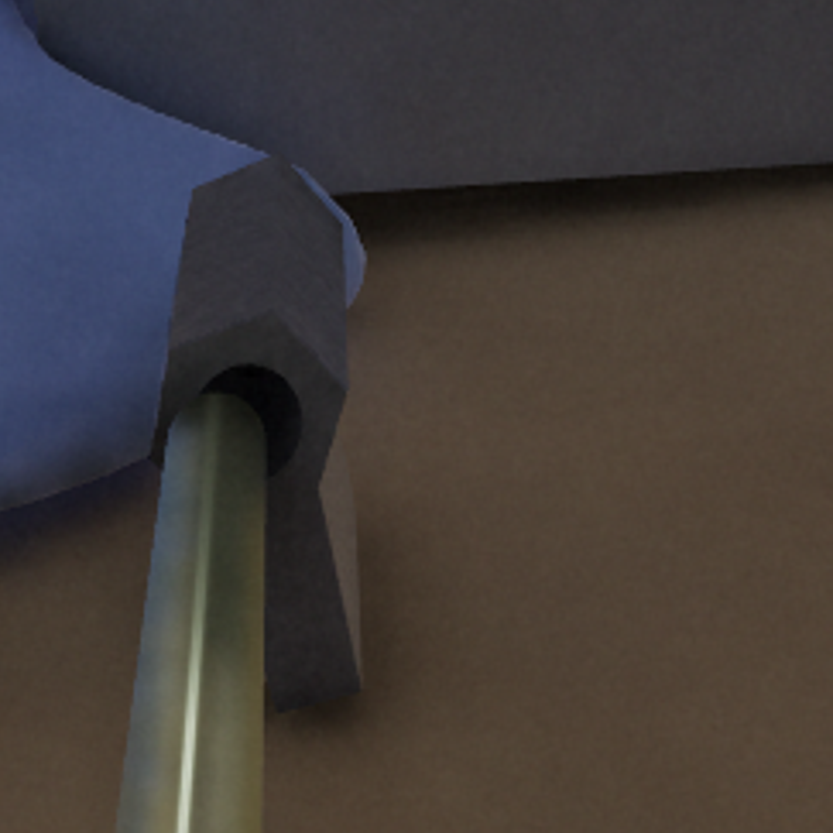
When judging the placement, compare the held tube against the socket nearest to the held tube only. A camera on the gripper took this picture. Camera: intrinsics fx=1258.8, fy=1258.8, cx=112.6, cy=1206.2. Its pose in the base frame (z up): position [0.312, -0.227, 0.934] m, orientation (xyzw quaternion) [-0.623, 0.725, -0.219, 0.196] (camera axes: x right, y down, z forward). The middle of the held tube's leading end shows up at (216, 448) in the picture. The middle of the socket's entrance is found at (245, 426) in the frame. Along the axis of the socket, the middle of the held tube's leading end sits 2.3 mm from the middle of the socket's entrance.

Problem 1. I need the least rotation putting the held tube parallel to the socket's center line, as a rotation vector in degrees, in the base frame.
[-1, -4, -1]

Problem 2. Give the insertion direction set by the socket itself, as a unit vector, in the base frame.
[0.97, -0.23, 0.00]

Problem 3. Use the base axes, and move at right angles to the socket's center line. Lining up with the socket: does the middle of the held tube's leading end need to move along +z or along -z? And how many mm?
+z, 1.7 mm

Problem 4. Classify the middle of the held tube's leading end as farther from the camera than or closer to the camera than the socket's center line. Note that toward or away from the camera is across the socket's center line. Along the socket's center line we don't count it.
farther

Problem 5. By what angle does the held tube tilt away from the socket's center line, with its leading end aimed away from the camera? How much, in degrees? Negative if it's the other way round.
4

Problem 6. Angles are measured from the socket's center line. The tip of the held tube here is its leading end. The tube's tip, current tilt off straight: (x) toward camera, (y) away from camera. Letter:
y

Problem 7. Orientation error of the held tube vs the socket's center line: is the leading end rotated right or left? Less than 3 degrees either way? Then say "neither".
neither
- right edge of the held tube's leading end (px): (265, 450)
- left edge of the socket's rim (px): (189, 424)
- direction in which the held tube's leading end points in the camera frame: [0.08, -0.78, 0.62]
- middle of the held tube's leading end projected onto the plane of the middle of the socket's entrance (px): (216, 439)
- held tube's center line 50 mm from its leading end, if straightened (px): (195, 677)
